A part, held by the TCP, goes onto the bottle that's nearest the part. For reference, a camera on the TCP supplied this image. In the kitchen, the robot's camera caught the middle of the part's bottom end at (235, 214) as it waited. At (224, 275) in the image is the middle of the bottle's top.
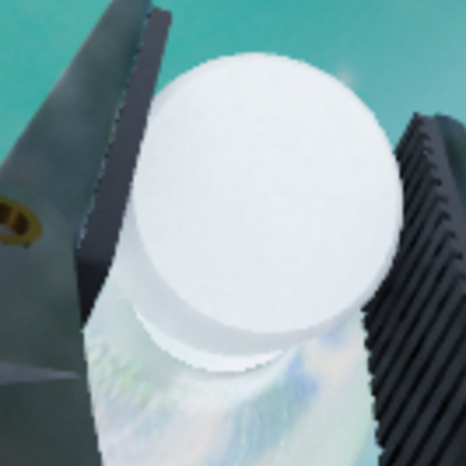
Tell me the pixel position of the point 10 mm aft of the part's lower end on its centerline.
(254, 202)

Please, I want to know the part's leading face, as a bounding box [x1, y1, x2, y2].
[99, 82, 365, 355]

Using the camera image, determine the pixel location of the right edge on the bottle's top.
(317, 278)

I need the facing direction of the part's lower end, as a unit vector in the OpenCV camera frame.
[-0.26, 0.29, 0.92]

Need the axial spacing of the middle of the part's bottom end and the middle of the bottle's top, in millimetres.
38

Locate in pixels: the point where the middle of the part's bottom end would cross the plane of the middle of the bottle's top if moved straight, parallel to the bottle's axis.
(205, 282)

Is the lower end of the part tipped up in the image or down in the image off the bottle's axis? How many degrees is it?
7° up

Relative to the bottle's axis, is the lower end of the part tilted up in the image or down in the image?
up

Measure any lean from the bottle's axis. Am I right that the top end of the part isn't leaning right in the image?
No

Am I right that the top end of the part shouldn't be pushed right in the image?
Yes
